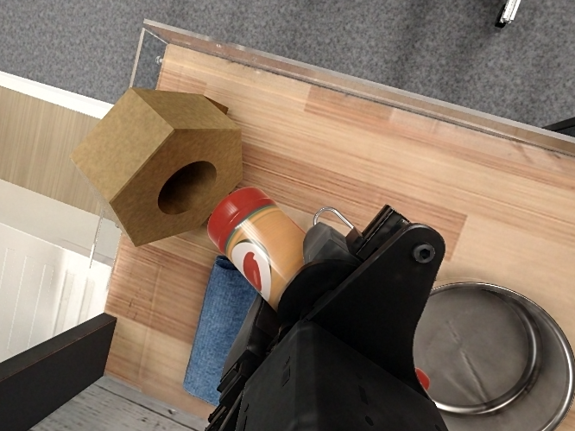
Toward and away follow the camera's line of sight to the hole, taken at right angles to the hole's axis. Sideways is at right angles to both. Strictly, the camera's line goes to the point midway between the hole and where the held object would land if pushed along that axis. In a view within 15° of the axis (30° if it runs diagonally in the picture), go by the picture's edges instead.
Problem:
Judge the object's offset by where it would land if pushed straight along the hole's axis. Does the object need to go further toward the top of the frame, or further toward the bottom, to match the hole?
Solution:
Further toward the bottom
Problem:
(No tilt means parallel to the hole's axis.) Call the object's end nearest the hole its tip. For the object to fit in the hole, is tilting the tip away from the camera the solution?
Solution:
No
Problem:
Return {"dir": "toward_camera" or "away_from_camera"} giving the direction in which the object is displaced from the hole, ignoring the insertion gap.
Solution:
{"dir": "toward_camera"}
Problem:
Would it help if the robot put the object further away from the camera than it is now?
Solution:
Yes
